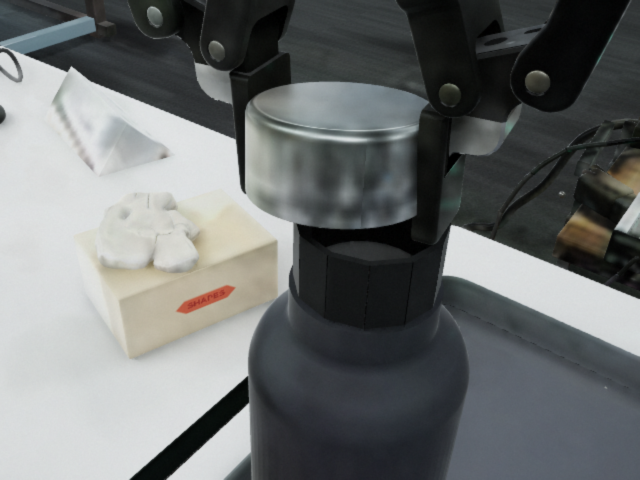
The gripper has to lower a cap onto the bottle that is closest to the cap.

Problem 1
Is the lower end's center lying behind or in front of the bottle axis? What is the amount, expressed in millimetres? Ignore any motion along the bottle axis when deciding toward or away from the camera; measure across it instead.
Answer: in front, 1.1 mm

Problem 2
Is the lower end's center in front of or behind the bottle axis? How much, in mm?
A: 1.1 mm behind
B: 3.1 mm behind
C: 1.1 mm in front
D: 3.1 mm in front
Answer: C

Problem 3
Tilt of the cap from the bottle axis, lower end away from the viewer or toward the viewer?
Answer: toward

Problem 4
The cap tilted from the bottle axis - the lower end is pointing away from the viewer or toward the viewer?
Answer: toward

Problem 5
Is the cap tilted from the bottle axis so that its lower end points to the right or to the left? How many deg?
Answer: 0°

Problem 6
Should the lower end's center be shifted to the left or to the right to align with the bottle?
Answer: right

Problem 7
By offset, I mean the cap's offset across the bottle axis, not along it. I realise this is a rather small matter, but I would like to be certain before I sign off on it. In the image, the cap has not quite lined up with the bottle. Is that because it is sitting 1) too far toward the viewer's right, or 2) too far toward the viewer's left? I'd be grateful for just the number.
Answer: 2
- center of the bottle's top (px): (372, 217)
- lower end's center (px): (337, 190)
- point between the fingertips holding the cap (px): (347, 210)
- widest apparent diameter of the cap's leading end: 185 px
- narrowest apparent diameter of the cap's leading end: 70 px
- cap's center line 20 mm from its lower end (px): (341, 118)
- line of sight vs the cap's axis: 68°
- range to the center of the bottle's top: 19.6 cm
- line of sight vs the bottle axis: 56°
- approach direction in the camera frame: [-0.03, 0.81, 0.59]
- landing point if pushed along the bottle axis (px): (336, 216)
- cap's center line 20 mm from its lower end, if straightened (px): (341, 123)
